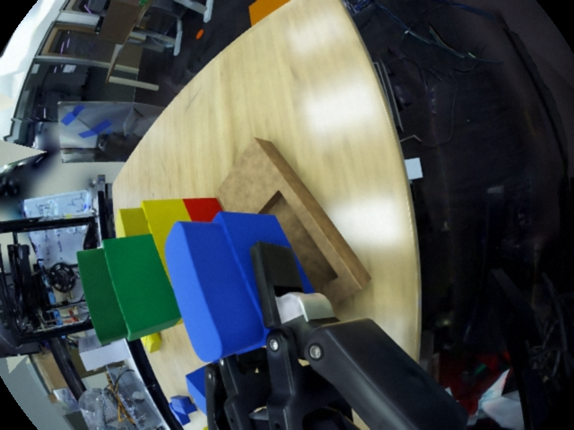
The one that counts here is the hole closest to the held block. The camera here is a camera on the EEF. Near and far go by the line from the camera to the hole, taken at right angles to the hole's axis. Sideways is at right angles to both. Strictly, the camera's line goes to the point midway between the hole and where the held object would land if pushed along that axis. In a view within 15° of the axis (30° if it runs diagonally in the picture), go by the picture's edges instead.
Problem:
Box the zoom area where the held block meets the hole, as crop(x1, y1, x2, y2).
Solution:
crop(70, 120, 380, 430)
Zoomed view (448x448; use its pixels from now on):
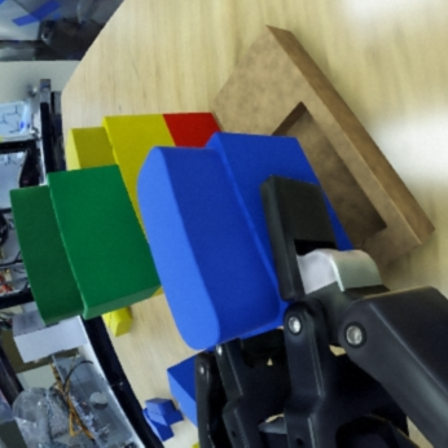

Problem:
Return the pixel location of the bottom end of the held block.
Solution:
x=305, y=223

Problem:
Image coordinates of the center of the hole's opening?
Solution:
x=317, y=182

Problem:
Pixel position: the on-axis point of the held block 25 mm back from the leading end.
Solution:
x=256, y=233

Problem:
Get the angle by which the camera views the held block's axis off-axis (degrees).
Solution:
43°

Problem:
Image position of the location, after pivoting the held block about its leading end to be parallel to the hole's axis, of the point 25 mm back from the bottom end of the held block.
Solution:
x=260, y=243

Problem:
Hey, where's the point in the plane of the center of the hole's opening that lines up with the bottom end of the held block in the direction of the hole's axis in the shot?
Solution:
x=327, y=214

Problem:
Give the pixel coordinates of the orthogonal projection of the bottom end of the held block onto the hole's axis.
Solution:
x=294, y=189

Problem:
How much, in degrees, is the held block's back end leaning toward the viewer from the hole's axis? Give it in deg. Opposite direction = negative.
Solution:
-1

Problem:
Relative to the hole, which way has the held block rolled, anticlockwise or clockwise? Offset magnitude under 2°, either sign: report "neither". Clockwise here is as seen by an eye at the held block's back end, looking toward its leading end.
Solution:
neither

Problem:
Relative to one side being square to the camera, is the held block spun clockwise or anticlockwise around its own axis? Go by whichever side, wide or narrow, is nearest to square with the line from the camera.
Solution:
Anticlockwise

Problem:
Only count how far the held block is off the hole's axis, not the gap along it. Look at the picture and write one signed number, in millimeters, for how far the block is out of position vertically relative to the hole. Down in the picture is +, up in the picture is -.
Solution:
+14.3 mm

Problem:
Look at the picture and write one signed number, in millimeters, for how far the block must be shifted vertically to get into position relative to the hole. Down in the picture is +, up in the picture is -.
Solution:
-14.3 mm

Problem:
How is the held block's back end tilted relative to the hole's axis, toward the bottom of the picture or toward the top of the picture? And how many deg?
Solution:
Up, 8°

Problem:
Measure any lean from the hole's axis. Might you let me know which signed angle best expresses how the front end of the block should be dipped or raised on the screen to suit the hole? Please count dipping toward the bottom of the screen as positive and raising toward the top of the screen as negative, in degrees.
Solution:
-8°
